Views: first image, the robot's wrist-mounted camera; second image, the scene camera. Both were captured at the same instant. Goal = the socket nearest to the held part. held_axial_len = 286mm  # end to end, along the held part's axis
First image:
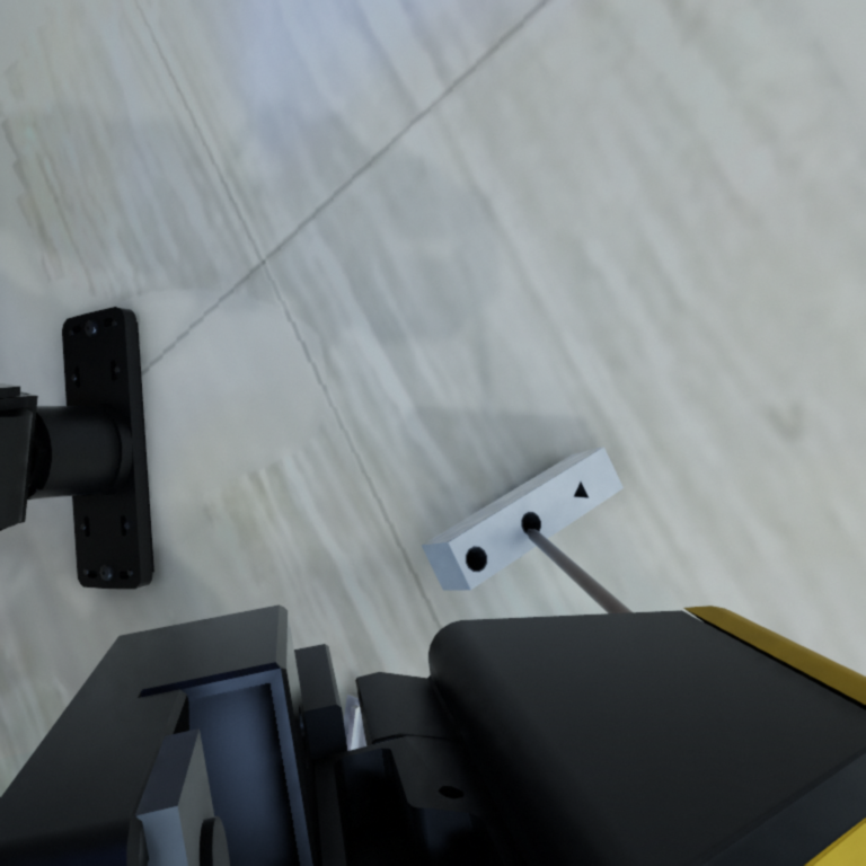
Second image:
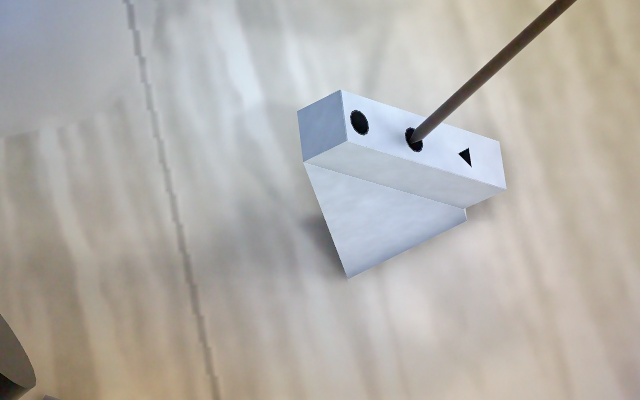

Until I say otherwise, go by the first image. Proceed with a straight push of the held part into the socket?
Not yet. Tilt the held part's rear end 13 degrees up in the image and 23 degrees farther from the camera, pivoting on its leading end. Shift the held part 3 mm up in the image and 2 mm farther from the camera. Then push it straight in.
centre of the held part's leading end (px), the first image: (528, 530)
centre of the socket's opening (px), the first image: (531, 523)
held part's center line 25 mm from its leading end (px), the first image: (543, 543)
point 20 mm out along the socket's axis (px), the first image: (559, 519)
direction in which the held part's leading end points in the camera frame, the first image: [-0.10, -0.07, 0.99]
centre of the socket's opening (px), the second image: (414, 139)
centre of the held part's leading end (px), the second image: (410, 142)
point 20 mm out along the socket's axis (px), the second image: (452, 121)
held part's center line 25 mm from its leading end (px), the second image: (434, 119)
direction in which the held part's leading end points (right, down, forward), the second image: [-0.34, 0.32, 0.88]
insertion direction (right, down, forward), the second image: [-0.71, 0.34, 0.61]
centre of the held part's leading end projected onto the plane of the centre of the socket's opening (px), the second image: (409, 142)
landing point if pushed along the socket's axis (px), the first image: (528, 530)

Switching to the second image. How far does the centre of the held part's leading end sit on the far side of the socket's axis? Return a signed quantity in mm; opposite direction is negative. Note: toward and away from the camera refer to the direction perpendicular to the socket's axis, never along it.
-3

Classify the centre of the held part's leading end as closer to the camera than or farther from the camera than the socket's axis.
closer
